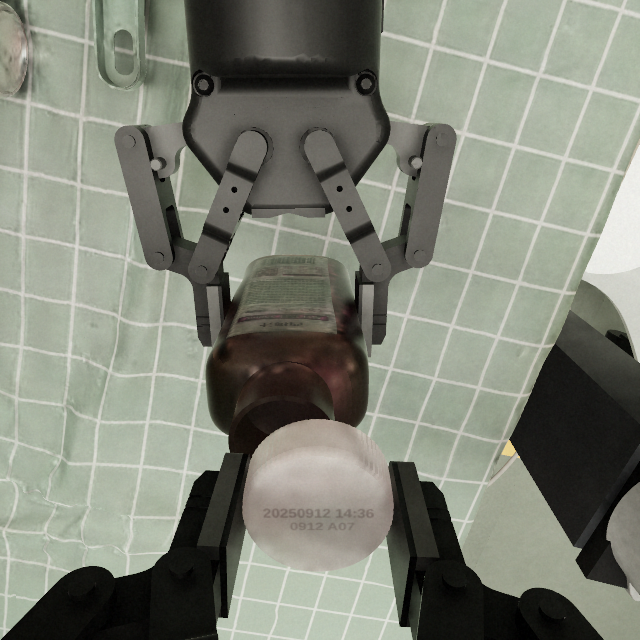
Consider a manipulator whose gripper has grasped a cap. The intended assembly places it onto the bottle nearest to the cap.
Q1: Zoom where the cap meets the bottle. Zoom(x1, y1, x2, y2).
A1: zoom(170, 320, 450, 600)
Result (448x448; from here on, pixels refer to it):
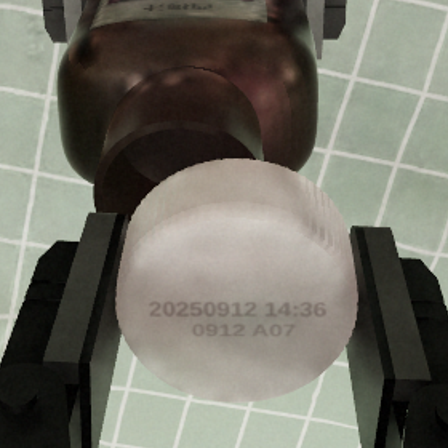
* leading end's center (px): (237, 254)
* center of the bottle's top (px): (180, 196)
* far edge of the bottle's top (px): (178, 267)
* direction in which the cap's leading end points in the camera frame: [0.01, -0.37, 0.93]
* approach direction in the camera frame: [-0.01, -0.37, 0.93]
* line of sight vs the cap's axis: 38 deg
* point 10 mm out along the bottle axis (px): (177, 228)
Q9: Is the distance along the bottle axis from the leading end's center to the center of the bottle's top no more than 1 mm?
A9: no
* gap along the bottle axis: 15 mm
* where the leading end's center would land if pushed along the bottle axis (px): (236, 206)
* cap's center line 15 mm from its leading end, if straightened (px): (238, 312)
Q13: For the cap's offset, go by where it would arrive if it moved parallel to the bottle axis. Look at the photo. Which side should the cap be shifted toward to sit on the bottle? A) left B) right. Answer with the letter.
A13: A
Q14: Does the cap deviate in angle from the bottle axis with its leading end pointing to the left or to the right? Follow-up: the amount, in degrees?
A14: right, 1 deg
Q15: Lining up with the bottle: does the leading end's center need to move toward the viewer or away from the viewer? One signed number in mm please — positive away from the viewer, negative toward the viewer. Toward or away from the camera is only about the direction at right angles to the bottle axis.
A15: -2
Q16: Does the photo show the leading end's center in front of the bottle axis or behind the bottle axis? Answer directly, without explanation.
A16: behind
